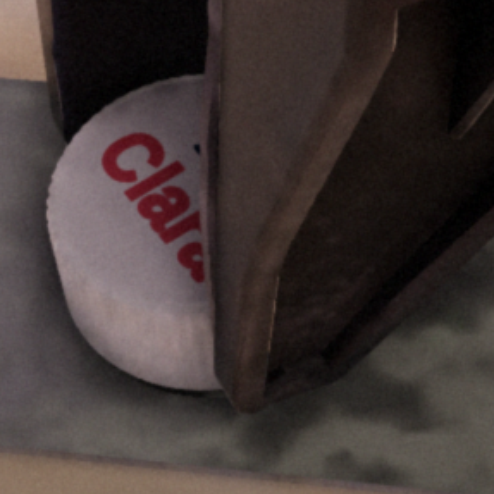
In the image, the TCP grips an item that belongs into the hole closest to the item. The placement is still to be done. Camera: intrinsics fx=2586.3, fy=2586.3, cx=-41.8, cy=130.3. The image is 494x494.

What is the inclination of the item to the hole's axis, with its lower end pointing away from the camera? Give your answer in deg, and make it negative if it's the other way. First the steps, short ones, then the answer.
If it were straight, the item would be seen about 37° from end-on
It's seen about 35° from end-on
Its top leans 37 - 35 = 2° toward the camera, so its lower end points away from the camera
Answer: +2
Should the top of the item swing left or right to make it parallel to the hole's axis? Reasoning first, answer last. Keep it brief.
Lower end at (210, 262)
10 mm back along its center line: (198, 205)
If it were straight, that would be at (208, 202)
The difference has a component of 9.9 px left
At about 10.09 px/mm, that's 9.9 / 10.09 = 1.0 mm
Its top leans asin(1.0 / 10) = 6° that way, so its lower end points right
Answer: Right
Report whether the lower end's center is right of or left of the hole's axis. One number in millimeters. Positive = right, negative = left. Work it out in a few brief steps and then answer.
Lower end at (210, 262), hole at (215, 271)
Gap along the axis ≈ 1.8 mm
Pushed straight in, it lands at (211, 272)
Its miss has a component of 4.0 px left
Scale that way ≈ 9.75 px/mm
Offset = 4.0 / 9.75 = 0.4 mm
Answer: -0.4
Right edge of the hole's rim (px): (368, 267)
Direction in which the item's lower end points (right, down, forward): [0.19, 0.60, 0.77]
